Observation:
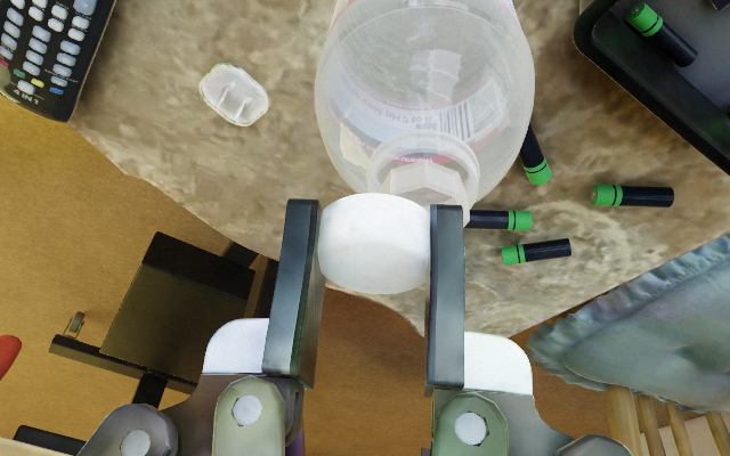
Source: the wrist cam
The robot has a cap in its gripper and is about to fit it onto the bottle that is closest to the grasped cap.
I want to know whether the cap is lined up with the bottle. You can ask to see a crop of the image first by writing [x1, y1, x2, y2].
[210, 90, 510, 390]
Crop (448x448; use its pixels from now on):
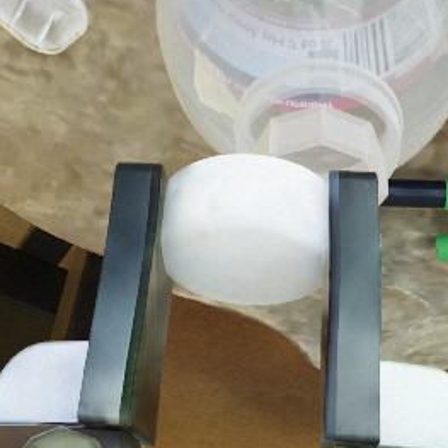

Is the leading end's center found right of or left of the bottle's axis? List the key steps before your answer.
Leading end at (249, 206), bottle at (317, 190)
Gap along the axis ≈ 3.1 mm
Pushed straight on, it lands at (251, 192)
Its miss has a component of 65.9 px left
Scale that way ≈ 6.48 px/mm
Offset = 65.9 / 6.48 = 10.2 mm
So: left

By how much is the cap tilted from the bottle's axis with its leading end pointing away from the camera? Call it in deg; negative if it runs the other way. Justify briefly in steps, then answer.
If it were straight, the cap would be seen about 46° from end-on
It's seen about 57° from end-on
Its rear end leans 57 - 46 = 11° away from the camera, so its leading end points toward the camera
So: -11

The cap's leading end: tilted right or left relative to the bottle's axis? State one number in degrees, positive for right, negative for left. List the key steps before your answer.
Leading end at (249, 206)
10 mm back along its center line: (245, 263)
If it were straight, that would be at (245, 255)
The difference has a component of 0.6 px left
At about 6.91 px/mm, that's 0.6 / 6.91 = 0.1 mm
Its rear end leans asin(0.1 / 10) = 1° that way, so its leading end points right
So: 1

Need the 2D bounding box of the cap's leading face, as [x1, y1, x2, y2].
[162, 152, 338, 250]

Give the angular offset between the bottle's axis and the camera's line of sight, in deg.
44 deg

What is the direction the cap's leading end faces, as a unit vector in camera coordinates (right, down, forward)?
[0.08, -0.83, 0.55]
